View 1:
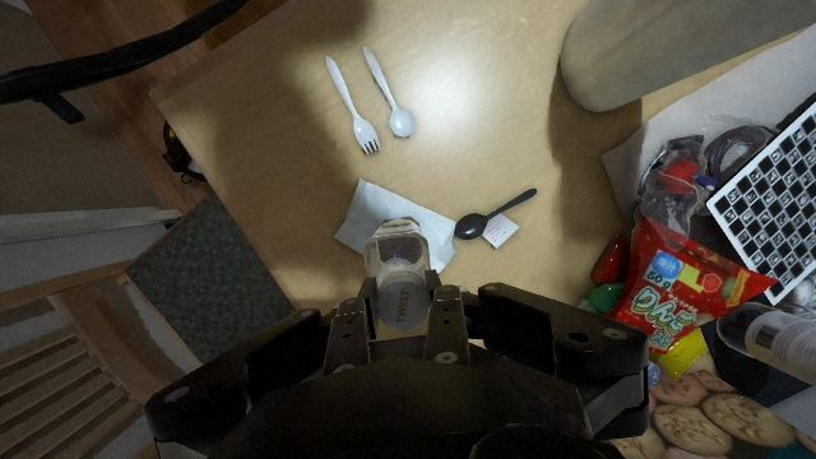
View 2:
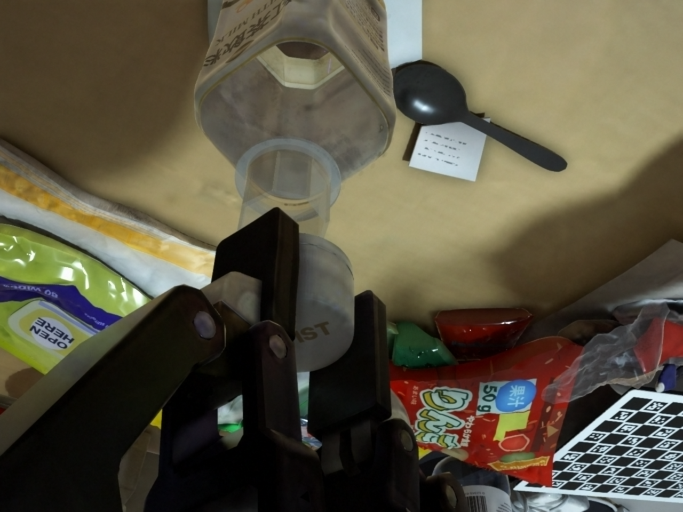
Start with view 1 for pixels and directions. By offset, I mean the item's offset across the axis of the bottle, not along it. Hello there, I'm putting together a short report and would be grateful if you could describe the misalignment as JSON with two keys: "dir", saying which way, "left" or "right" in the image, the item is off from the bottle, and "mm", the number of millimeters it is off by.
{"dir": "right", "mm": 4.9}

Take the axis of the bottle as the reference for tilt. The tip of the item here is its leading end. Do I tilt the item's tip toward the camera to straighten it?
Yes.

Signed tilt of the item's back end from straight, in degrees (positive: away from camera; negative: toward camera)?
-4°

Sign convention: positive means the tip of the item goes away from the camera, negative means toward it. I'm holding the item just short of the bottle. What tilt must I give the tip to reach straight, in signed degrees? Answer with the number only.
-4

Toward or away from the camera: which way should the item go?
Away from the camera
